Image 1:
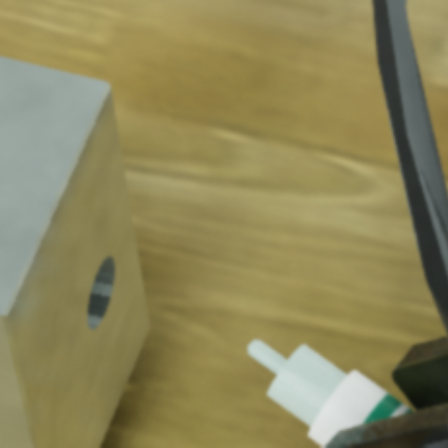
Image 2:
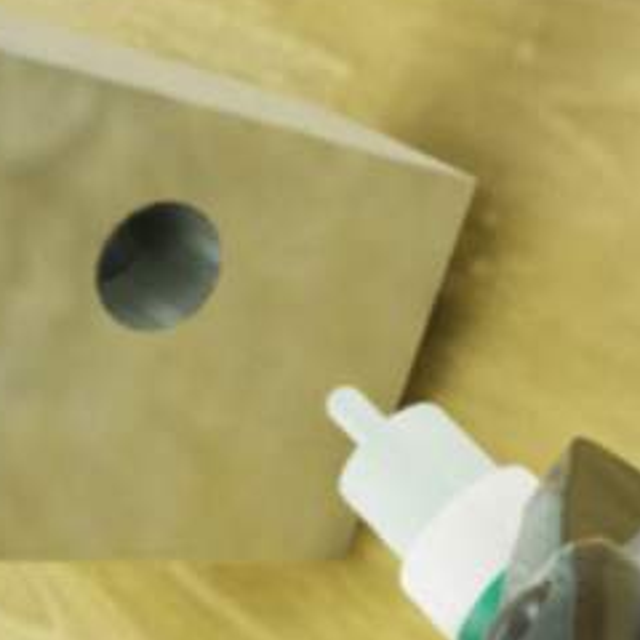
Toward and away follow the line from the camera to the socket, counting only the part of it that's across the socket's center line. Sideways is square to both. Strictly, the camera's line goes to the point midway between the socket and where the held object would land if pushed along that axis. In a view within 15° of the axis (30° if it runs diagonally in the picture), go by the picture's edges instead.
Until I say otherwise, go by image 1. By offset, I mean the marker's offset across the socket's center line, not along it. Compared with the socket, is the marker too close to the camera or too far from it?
Too far

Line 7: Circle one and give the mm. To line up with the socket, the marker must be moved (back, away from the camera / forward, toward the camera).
Forward, toward the camera, 1 mm

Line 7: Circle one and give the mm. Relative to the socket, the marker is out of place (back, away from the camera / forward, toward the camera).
Back, away from the camera, 1 mm

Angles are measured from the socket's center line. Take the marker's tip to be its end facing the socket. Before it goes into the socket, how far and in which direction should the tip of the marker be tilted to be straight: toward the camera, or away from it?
3.3° away from the camera

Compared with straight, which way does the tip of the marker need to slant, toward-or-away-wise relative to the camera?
Away from the camera

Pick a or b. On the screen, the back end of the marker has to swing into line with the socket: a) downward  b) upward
b

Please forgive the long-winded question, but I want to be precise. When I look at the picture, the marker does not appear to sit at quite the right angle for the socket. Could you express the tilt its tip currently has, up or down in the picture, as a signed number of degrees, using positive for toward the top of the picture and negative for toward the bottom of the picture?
+20.8°

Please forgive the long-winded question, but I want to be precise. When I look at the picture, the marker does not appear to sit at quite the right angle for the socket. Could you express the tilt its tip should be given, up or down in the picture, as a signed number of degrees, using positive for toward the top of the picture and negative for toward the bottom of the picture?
-20.8°

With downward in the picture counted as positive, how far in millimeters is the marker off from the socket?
+2 mm

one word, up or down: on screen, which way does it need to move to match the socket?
up

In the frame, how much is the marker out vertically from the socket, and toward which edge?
2 mm, toward the bottom edge
